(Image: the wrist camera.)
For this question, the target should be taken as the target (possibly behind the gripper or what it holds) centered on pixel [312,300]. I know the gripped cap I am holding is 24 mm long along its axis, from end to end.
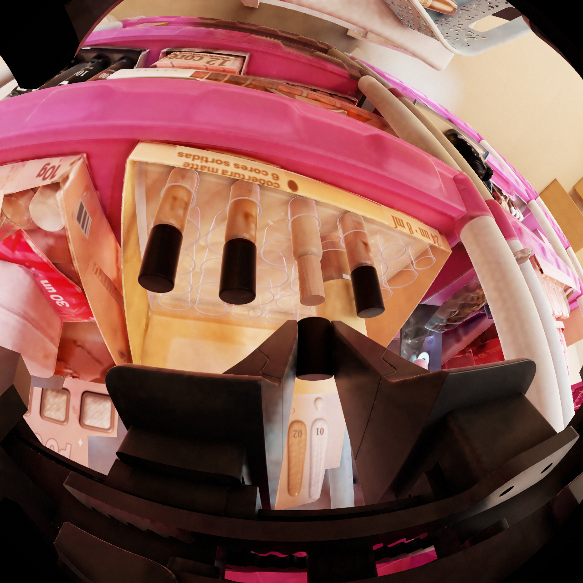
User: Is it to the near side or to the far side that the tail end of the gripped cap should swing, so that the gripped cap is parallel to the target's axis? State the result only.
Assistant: Far side
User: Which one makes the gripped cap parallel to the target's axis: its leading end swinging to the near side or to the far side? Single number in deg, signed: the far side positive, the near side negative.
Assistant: -3
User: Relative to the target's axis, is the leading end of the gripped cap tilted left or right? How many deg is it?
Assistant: Right, 4 degrees
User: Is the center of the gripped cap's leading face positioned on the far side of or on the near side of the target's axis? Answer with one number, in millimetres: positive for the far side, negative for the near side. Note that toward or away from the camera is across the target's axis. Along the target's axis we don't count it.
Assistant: 3.0
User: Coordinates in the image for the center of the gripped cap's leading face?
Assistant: (313, 323)
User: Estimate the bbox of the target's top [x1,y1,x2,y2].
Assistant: [299, 294, 325, 306]
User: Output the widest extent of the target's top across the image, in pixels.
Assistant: 25 px
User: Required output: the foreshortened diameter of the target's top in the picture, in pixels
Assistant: 11 px
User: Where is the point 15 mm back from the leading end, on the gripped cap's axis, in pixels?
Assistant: (314, 357)
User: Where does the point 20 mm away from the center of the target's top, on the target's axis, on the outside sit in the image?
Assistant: (317, 345)
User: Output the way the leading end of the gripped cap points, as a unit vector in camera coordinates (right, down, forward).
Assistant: [0.01, -0.86, 0.51]
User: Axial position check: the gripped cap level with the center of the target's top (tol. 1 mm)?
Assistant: No
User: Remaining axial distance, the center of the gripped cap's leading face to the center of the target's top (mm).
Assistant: 9.4 mm
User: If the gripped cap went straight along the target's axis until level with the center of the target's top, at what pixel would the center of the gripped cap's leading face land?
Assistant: (311, 303)
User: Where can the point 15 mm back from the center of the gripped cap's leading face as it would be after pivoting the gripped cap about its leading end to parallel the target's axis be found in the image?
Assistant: (316, 357)
